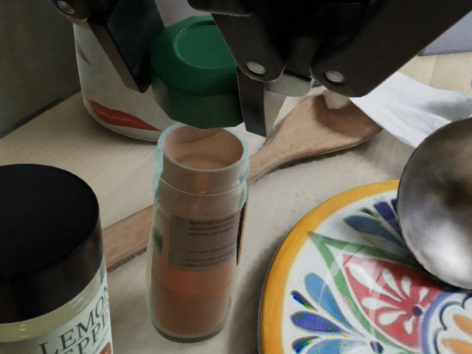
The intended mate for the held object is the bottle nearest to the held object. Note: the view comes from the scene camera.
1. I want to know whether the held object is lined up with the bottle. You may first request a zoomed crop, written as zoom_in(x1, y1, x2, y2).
zoom_in(60, 0, 300, 240)
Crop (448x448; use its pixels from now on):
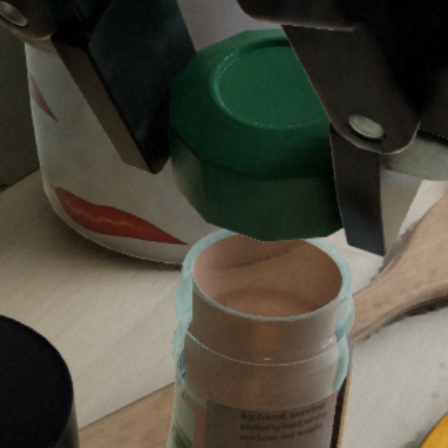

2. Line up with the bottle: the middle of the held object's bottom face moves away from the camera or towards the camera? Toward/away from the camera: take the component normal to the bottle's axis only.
Away

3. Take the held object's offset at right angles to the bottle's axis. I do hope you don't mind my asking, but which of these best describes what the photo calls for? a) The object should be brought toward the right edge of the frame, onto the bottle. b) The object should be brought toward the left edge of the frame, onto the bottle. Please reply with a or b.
b

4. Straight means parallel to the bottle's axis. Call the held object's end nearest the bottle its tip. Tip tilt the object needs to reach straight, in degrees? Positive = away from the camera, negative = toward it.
-15°

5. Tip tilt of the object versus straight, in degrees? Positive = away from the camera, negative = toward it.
+15°

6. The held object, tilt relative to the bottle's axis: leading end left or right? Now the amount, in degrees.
Right, 6°

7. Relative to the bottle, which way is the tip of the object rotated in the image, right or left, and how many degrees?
Right, 6 degrees

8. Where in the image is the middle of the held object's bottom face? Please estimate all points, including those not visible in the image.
(284, 159)

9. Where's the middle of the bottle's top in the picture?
(268, 269)

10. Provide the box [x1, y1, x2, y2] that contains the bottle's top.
[182, 223, 353, 322]

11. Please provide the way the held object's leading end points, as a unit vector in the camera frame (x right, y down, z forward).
[-0.01, 0.59, 0.80]

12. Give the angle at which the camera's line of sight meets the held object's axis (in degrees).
47°

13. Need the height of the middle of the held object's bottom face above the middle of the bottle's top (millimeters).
26 mm

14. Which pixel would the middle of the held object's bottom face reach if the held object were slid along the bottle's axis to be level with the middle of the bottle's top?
(273, 277)

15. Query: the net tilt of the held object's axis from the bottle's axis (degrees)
16°
